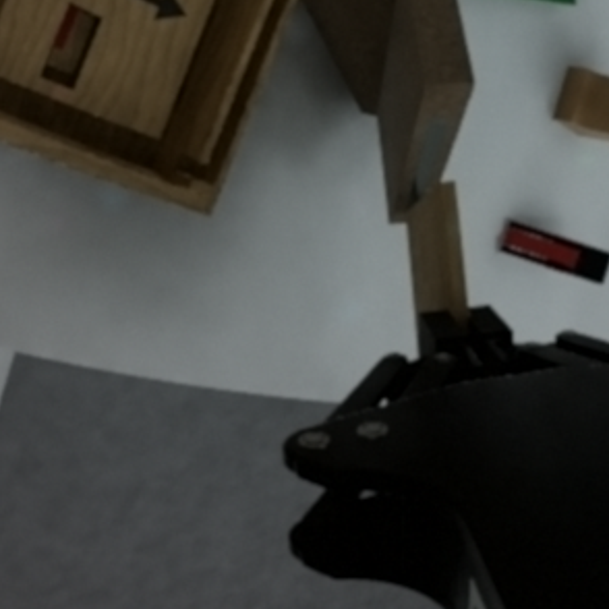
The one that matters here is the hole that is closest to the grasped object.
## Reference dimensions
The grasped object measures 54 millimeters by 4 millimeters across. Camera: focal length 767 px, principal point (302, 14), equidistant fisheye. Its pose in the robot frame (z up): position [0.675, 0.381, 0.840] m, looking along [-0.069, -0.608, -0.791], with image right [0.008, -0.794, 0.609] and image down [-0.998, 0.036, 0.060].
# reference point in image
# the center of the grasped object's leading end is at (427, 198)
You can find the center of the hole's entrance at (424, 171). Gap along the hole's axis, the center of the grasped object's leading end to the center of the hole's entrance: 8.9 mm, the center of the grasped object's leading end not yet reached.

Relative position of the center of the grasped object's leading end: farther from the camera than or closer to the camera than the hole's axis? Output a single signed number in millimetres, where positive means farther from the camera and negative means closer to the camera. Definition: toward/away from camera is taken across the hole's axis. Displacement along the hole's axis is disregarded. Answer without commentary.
-0.3

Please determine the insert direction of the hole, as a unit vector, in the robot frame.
[0.74, -0.37, -0.57]

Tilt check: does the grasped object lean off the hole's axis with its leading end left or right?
Right

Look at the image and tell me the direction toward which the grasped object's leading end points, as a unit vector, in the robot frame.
[0.89, -0.22, -0.40]

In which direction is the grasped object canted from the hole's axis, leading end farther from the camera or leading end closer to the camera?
Closer

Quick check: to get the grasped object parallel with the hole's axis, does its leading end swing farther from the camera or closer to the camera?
Farther

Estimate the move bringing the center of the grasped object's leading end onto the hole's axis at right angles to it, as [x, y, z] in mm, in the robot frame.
[-0.2, -0.4, 0.1]

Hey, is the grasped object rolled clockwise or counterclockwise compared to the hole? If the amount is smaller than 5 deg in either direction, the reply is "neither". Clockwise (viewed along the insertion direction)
neither

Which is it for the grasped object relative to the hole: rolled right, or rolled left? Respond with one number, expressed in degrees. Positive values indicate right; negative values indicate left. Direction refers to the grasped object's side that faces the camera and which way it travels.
1

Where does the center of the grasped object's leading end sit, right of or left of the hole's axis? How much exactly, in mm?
Left, 0.3 mm

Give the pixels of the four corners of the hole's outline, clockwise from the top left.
(430, 124), (448, 123), (419, 208), (405, 209)

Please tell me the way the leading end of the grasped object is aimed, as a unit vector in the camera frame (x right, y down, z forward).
[-0.06, -0.92, 0.39]

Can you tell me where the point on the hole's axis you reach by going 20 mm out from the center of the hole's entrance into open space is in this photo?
(433, 234)

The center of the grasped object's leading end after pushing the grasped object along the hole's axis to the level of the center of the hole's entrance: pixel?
(423, 170)

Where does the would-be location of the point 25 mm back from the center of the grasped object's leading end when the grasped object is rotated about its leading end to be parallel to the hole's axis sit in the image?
(438, 280)

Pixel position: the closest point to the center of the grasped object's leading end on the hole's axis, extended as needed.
(428, 198)
